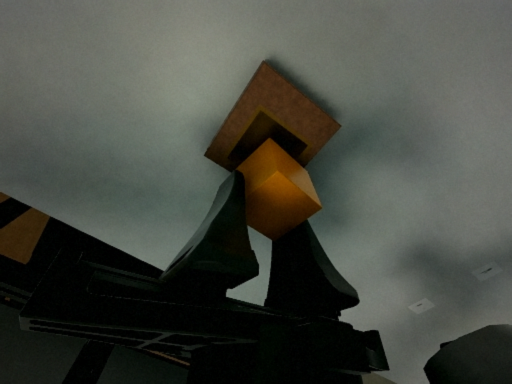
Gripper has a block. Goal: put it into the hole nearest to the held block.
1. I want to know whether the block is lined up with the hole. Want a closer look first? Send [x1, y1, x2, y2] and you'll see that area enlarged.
[150, 50, 340, 240]
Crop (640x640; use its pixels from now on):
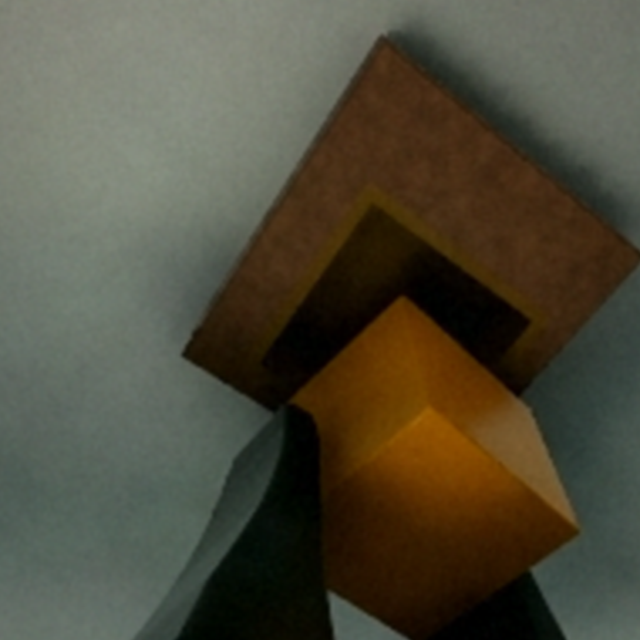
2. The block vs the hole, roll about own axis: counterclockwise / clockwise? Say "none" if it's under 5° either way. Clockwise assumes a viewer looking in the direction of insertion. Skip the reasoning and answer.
clockwise
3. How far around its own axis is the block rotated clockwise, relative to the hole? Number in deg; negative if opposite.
9
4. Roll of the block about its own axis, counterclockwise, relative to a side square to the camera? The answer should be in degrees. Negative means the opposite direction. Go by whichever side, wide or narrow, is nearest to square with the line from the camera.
35
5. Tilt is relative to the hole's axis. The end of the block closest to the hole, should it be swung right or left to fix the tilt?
It should be swung right.
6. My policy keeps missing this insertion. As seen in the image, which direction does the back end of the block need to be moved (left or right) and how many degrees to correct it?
Left, 3 degrees
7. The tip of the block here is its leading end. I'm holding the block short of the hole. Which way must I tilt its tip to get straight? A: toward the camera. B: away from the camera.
B
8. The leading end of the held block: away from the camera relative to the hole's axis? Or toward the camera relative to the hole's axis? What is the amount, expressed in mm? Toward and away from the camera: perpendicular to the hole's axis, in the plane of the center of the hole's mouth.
15 mm away
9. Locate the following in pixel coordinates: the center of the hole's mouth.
(393, 343)
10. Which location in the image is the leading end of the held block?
(399, 414)
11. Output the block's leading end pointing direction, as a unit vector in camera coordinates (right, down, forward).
[-0.06, -0.62, 0.78]
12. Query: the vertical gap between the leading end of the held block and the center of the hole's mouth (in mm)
4
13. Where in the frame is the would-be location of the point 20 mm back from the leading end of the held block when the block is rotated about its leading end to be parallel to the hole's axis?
(404, 460)
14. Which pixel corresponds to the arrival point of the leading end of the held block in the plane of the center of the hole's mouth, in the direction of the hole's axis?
(398, 405)
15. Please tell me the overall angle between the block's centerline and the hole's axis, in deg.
8
